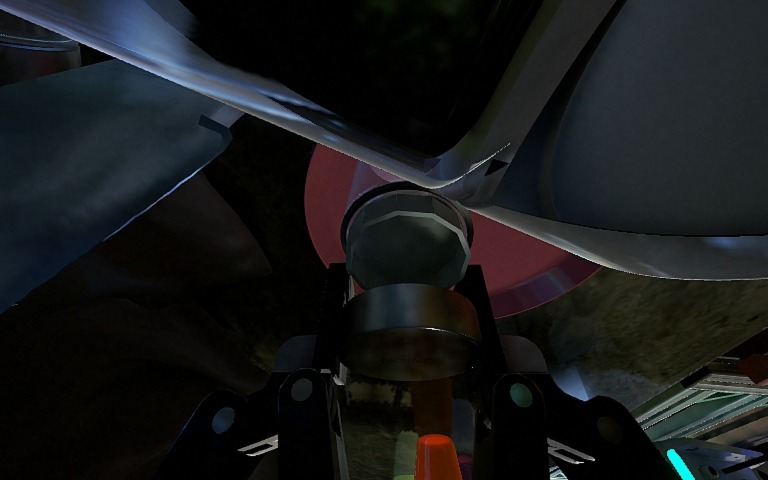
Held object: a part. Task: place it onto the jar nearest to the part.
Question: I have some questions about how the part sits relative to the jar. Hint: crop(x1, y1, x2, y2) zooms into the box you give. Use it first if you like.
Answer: crop(280, 160, 530, 410)
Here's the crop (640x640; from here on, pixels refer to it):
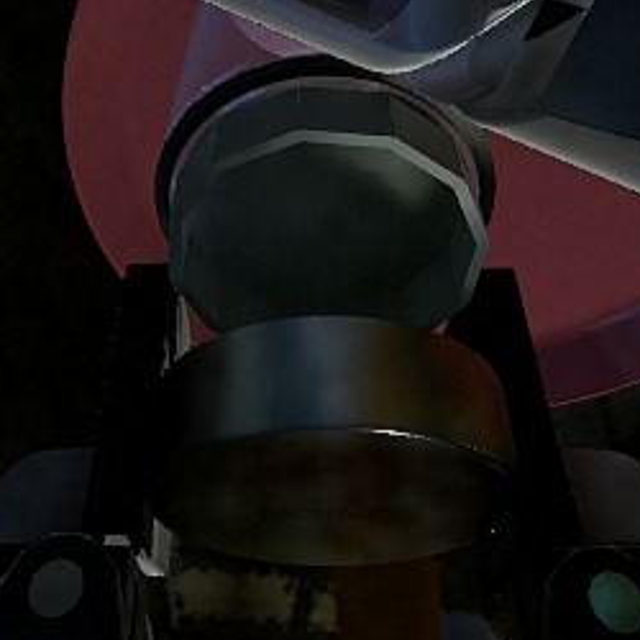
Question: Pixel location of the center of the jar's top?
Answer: [325, 263]
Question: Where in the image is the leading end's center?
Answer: [326, 409]
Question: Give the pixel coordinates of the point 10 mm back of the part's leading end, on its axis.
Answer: [329, 488]
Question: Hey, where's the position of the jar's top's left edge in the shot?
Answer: [167, 267]
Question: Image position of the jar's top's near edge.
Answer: [321, 129]
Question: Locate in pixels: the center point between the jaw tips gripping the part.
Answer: [321, 291]
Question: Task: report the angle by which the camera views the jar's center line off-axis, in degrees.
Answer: 44.1 deg
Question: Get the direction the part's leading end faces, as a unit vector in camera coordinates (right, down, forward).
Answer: [0.02, -0.74, 0.67]
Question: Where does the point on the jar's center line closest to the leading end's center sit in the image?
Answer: [326, 304]
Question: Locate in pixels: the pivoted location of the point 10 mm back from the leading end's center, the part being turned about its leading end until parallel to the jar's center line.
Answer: [328, 482]
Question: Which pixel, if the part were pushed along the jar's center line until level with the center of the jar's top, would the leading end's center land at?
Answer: [325, 367]
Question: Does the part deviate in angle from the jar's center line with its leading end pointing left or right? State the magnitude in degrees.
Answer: Left, 0.3 deg
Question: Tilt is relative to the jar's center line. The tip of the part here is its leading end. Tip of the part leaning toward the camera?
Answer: Yes
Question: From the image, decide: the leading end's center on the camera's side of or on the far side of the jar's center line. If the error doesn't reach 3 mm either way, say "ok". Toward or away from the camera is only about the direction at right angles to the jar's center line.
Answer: Far side
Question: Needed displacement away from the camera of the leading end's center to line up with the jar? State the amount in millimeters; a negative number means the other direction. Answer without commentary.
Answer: -19.4
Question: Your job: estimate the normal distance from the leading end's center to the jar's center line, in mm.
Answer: 19.5 mm
